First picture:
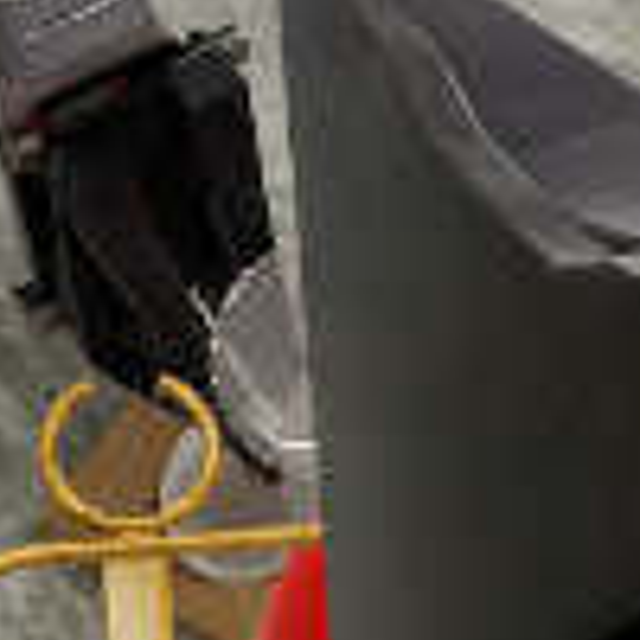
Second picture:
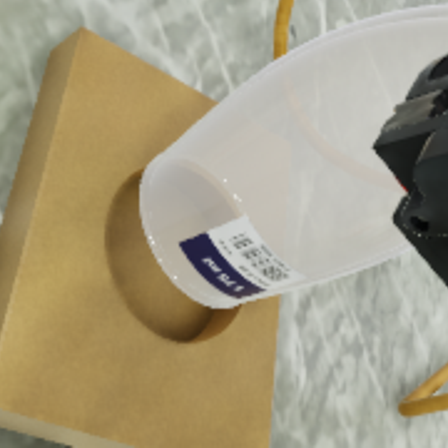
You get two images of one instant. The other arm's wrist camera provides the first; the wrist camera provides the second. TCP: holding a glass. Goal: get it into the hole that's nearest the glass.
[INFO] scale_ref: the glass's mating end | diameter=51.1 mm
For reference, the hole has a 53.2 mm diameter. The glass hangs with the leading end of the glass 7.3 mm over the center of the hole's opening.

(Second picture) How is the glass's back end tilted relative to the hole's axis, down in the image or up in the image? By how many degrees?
Up, 5°
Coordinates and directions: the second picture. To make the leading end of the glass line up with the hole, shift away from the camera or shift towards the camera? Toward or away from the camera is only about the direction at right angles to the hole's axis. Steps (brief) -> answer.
The second picture: leading end at [199, 228], hole at [181, 250]
The first picture: leading end at [229, 517], hole at [217, 517]
Let g be the gap along the axis, d the offset away from the second picture's camera, and s the offset downward in the second picture
s ≈ -3.9 mm
In the second picture it looks 7.2 mm out along the axis: 0.65 g + 0.76 d + 0.01 s = 7.2
In the first picture it looks 0.3 mm out along the axis: 0.37 g - 0.92 d - 0.14 s = 0.3
Solving: g = 7.4 mm, d = 3.2 mm
So: Towards
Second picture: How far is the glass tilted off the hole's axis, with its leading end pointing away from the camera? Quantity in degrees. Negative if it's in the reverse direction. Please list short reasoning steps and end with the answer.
Leading end at [199, 228]
50 mm back along its center line: [335, 154]
If it were straight, that would be at [323, 176]
The difference has a component of 23.0 px away from the camera
At about 2.41 px/mm, that's 23.0 / 2.41 = 9.5 mm
Its back end leans asin(9.5 / 50) = 11° that way, so its leading end points towards the camera
So: -11
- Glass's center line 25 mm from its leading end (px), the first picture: [238, 504]
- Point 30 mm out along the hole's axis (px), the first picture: [220, 487]
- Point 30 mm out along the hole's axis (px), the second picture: [248, 223]
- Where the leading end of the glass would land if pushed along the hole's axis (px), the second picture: [183, 234]
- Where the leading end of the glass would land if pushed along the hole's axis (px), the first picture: [228, 524]
